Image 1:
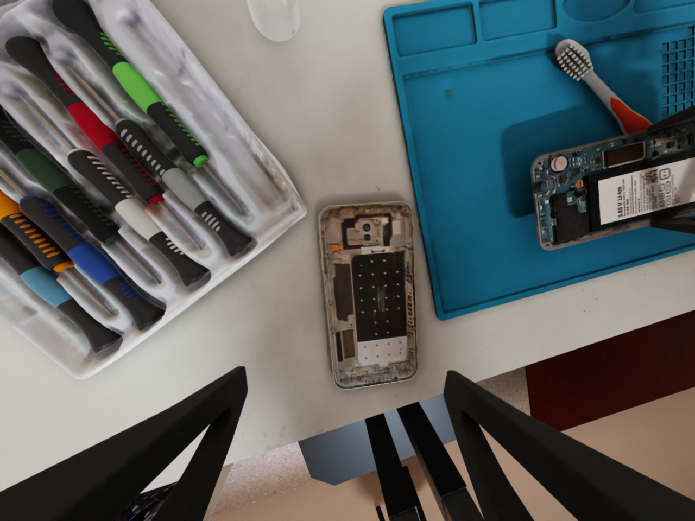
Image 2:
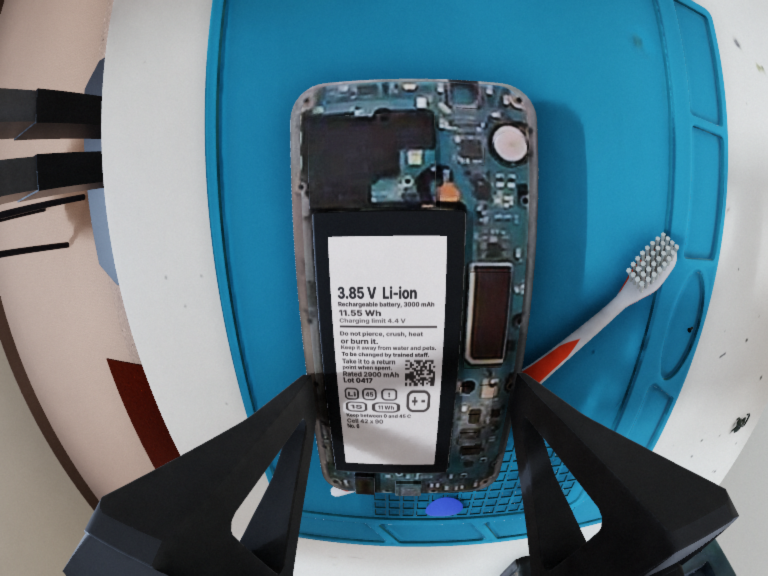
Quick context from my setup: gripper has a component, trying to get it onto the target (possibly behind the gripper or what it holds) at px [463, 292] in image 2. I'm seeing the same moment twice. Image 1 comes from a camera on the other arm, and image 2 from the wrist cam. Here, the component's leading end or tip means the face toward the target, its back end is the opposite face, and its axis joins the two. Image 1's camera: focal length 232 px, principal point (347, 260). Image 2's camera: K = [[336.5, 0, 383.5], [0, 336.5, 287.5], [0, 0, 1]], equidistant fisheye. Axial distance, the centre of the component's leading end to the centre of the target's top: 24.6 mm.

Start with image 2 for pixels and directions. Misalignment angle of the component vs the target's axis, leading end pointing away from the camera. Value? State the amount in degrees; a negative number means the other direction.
+3

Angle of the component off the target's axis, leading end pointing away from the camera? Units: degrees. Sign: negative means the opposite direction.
+3

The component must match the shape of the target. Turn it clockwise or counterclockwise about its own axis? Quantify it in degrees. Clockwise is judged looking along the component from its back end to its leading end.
1° clockwise

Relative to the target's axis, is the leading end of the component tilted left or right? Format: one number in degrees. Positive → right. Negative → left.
-1

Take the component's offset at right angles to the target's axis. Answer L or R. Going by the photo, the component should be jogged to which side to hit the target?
R
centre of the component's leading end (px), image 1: (626, 184)
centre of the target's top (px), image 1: (583, 168)
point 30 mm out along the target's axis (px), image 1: (631, 157)
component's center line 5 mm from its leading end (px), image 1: (634, 183)
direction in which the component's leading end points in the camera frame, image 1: [-0.07, -0.15, 0.99]
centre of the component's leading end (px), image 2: (415, 328)
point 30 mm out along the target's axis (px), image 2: (480, 326)
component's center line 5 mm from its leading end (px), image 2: (416, 334)
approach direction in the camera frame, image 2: [0.06, -0.31, 0.95]
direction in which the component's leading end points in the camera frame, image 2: [0.06, -0.26, 0.96]
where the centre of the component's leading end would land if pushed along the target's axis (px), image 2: (413, 299)
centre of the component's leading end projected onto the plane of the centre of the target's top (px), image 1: (587, 189)

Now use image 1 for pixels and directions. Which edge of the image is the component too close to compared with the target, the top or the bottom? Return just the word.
bottom

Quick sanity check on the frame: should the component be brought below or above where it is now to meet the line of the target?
Above

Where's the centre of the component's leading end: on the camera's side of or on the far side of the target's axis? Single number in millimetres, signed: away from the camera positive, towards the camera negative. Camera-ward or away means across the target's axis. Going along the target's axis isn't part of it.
+4

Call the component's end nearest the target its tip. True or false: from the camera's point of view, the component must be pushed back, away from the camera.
False
